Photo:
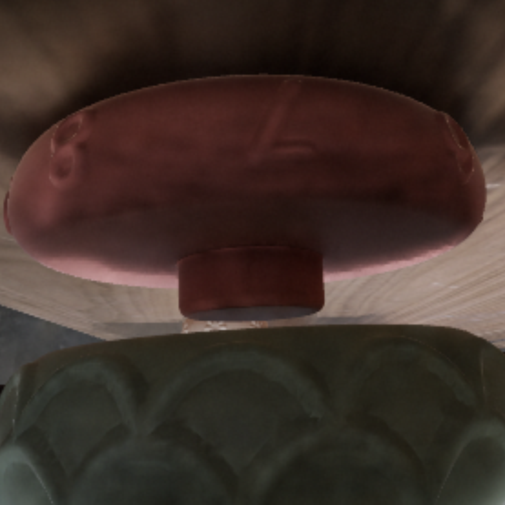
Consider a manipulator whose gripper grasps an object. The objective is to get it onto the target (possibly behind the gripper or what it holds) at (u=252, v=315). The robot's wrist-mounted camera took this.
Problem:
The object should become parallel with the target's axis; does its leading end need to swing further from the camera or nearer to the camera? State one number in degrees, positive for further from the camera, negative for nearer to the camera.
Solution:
0
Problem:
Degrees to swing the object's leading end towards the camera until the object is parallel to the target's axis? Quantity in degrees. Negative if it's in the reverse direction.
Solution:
0
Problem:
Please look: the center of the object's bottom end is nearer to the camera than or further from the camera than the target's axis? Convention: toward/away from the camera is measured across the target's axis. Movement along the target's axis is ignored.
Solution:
Nearer
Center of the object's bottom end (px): (255, 345)
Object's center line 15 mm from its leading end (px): (262, 477)
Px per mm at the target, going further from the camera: 0.6
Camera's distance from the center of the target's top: 10.3 cm
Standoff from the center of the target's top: 5.7 mm
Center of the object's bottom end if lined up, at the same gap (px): (254, 351)
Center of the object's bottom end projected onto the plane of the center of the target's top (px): (253, 302)
